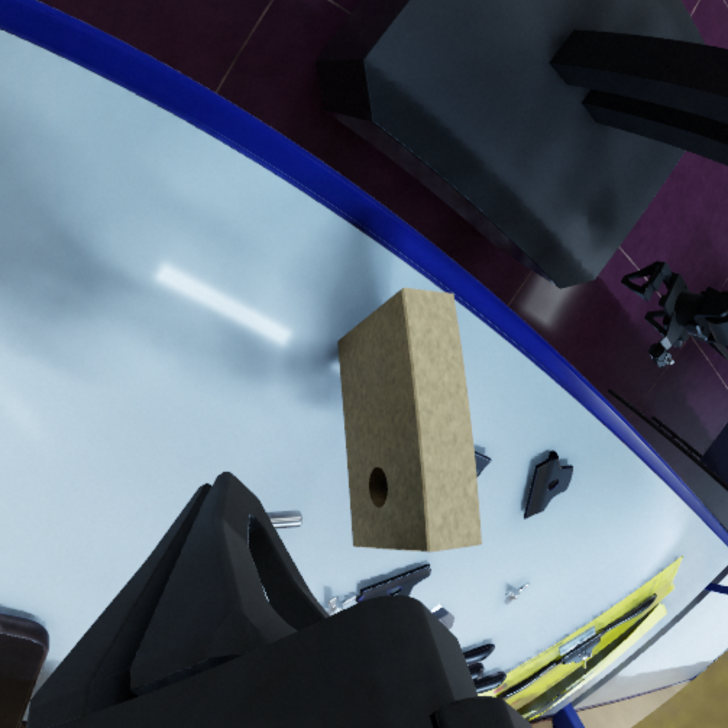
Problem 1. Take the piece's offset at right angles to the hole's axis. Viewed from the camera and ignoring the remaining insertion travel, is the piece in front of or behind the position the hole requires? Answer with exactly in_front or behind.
in_front

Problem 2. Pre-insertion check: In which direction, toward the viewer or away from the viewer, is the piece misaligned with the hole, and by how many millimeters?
Toward the viewer, 6.0 mm

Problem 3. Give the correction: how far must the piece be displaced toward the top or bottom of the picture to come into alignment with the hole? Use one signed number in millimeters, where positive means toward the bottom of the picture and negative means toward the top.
-7.8 mm

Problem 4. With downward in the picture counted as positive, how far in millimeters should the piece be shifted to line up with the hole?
-7.8 mm
